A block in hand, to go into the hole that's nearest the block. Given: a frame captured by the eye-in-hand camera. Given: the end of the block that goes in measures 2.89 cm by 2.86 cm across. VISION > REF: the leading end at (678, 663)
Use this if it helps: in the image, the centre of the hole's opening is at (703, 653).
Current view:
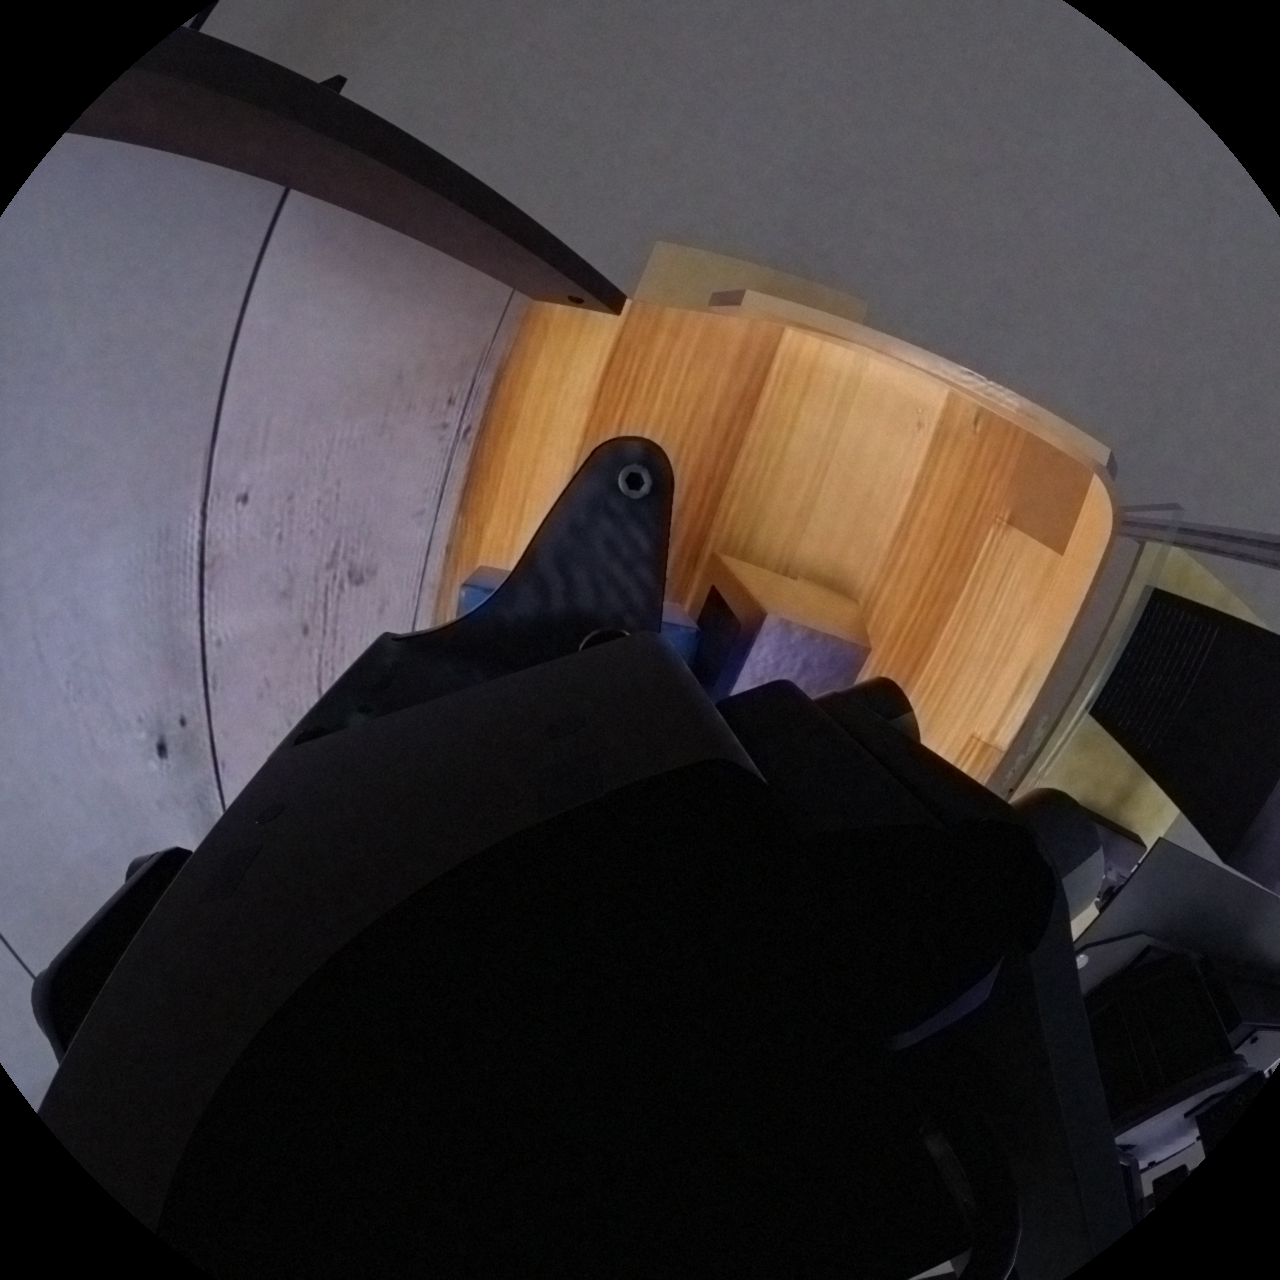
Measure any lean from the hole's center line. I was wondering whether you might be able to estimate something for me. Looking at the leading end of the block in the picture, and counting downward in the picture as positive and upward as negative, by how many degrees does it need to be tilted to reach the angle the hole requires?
+4.7°
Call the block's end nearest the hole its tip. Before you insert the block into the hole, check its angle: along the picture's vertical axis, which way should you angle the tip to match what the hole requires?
Down
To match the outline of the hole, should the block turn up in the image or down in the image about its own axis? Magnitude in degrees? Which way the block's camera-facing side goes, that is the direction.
down, 7.1°
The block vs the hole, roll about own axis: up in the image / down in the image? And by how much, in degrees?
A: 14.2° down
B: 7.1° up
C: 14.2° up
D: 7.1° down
B
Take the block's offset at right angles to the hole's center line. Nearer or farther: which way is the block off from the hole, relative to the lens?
Farther
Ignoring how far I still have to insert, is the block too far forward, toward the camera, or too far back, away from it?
It's too far back.
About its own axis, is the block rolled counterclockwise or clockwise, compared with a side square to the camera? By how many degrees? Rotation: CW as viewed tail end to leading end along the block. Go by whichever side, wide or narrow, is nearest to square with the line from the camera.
clockwise, 17.4°
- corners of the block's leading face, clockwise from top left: (681, 603), (704, 630), (675, 731), (657, 689)
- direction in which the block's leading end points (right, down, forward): [0.96, 0.19, 0.20]
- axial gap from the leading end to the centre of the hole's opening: 2.7 mm
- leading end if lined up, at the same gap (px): (694, 651)
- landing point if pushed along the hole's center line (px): (687, 665)
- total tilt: 4.9°
